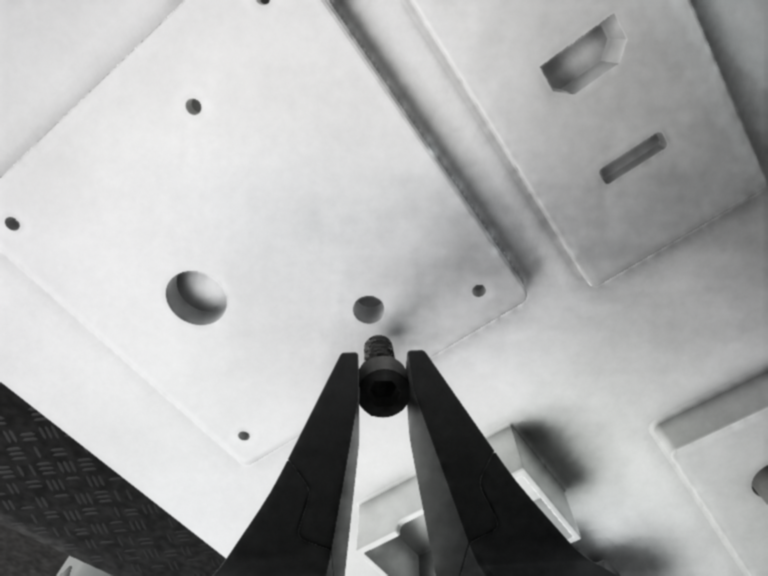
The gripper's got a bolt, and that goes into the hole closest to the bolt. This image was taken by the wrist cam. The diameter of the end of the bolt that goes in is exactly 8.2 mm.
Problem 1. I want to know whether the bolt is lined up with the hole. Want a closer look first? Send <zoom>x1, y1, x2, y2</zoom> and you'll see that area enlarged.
<zoom>260, 260, 470, 470</zoom>
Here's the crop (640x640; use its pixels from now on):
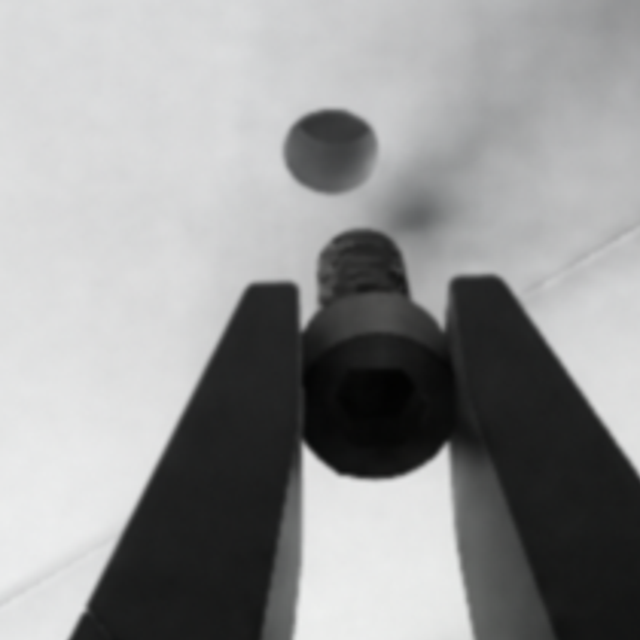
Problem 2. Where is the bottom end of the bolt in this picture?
(359, 267)
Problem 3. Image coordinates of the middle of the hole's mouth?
(332, 152)
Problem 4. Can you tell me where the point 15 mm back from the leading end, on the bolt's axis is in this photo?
(368, 335)
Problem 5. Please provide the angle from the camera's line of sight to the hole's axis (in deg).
29
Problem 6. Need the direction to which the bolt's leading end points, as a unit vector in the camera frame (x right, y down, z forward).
[-0.06, -0.27, 0.96]
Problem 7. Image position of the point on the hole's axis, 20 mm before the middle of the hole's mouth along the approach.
(323, 267)
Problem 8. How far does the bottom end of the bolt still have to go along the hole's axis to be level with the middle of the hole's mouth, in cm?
0.56 cm
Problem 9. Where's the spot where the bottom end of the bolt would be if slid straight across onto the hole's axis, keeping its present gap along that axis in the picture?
(329, 182)
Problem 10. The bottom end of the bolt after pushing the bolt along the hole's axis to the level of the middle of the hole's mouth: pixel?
(361, 235)
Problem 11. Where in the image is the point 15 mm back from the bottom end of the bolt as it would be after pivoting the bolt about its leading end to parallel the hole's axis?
(356, 362)
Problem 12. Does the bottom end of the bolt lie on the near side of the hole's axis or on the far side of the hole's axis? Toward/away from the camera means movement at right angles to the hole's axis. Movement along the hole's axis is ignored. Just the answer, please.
far side
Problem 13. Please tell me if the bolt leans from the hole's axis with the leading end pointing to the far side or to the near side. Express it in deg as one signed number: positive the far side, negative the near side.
10
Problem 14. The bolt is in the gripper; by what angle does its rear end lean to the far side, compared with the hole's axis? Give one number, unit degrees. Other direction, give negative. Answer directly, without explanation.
-10
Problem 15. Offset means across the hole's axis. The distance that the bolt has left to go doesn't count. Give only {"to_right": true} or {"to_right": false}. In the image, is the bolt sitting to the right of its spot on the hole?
{"to_right": true}
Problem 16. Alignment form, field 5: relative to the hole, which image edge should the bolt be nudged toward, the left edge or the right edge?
Left edge
